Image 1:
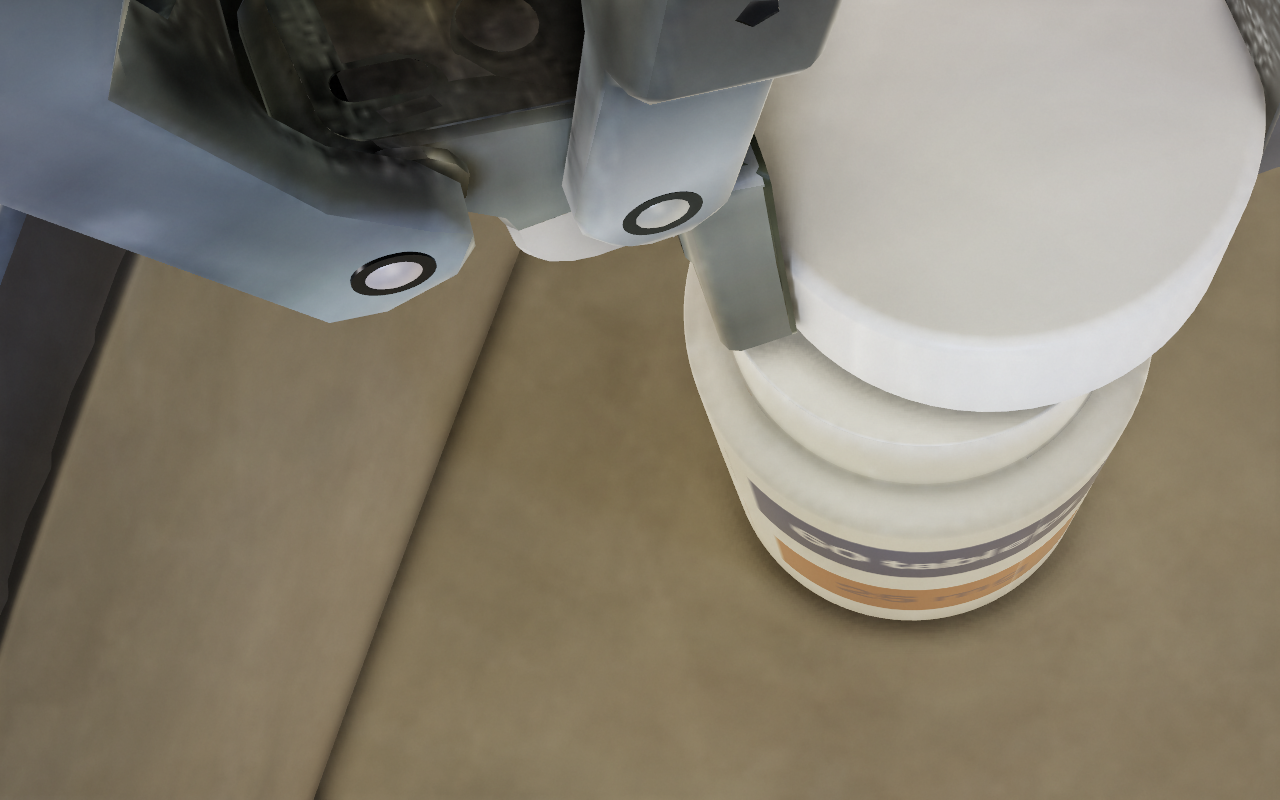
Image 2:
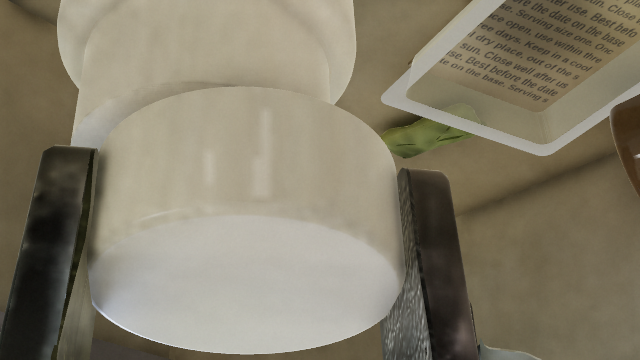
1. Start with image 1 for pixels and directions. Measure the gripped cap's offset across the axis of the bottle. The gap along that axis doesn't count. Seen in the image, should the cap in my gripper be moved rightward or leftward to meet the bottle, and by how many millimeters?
Leftward, 5.1 mm
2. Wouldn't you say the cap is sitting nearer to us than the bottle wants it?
No
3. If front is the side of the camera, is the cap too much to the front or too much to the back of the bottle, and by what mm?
Too much to the back, 5.0 mm.
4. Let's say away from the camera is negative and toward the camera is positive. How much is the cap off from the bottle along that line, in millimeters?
-5.0 mm
